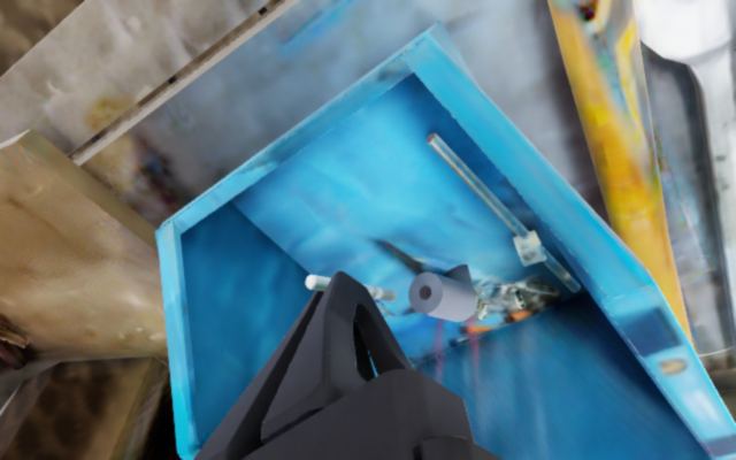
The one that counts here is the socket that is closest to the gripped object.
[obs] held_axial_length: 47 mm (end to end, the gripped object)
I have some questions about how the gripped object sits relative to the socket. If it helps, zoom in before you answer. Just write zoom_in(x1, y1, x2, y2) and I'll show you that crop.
zoom_in(340, 250, 460, 370)
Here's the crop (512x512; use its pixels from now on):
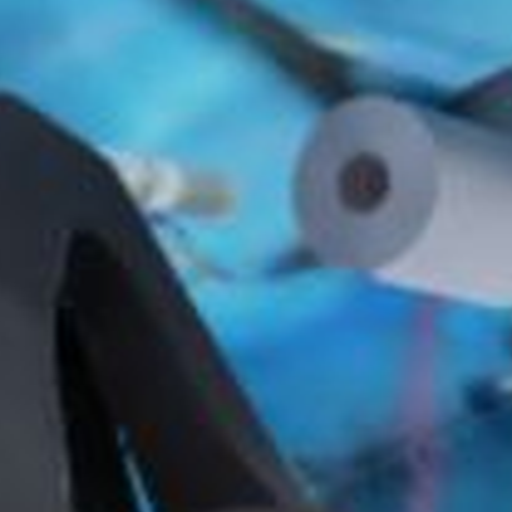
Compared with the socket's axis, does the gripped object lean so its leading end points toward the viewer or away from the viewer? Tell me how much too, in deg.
3° away
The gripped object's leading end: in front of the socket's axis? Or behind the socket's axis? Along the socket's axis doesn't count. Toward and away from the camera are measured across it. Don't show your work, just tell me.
Behind
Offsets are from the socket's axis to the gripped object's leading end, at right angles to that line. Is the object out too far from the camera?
Yes
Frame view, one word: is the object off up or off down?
down
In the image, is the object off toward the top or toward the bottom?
Bottom
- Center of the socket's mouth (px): [363, 182]
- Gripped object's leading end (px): [222, 197]
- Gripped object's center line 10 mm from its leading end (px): [157, 186]
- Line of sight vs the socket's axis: 36°
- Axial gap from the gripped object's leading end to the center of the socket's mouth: 19 mm
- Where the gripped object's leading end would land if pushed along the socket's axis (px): [336, 225]
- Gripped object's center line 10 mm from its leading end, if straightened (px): [154, 180]
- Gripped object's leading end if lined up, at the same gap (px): [251, 151]
